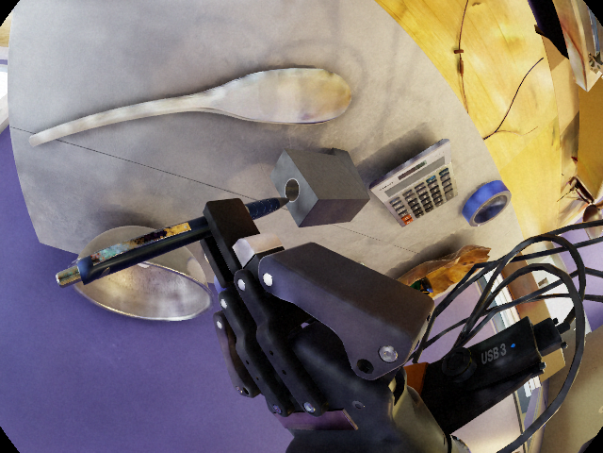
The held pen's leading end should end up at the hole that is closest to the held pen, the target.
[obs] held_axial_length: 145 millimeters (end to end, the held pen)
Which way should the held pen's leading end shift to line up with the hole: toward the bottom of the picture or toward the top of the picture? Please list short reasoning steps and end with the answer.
Leading end at (288, 199), hole at (291, 190)
Gap along the axis ≈ 8.1 mm
Pushed straight in, it lands at (297, 199)
Its miss has a component of 9.5 px toward the bottom of the picture
Scale that way ≈ 1.38 px/mm
Offset = 9.5 / 1.38 = 6.9 mm
Answer: up
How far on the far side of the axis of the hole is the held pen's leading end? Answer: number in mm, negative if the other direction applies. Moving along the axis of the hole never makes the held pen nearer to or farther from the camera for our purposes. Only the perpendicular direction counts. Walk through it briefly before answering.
Leading end at (288, 199), hole at (291, 190)
Gap along the axis ≈ 8.1 mm
Pushed straight in, it lands at (297, 199)
Its miss has a component of 5.1 px nearer to the camera
Scale that way ≈ 0.86 px/mm
Offset = 5.1 / 0.86 = 5.9 mm
Answer: -5.9
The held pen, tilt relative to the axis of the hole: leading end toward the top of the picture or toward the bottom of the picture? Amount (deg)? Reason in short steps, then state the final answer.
Leading end at (288, 199)
50 mm back along its center line: (232, 217)
If it were straight, that would be at (220, 202)
The difference has a component of 14.8 px toward the bottom of the picture
At about 1.76 px/mm, that's 14.8 / 1.76 = 8.4 mm
Its tail end leans asin(8.4 / 50) = 10° that way, so its leading end points toward the top of the picture
Answer: up, 10 degrees
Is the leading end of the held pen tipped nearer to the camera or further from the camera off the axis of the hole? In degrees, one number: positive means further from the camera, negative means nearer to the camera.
14
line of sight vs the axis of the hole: 52 degrees
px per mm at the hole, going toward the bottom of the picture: 1.4
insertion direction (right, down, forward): [0.76, -0.09, 0.64]
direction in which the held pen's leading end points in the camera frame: [0.57, -0.27, 0.78]
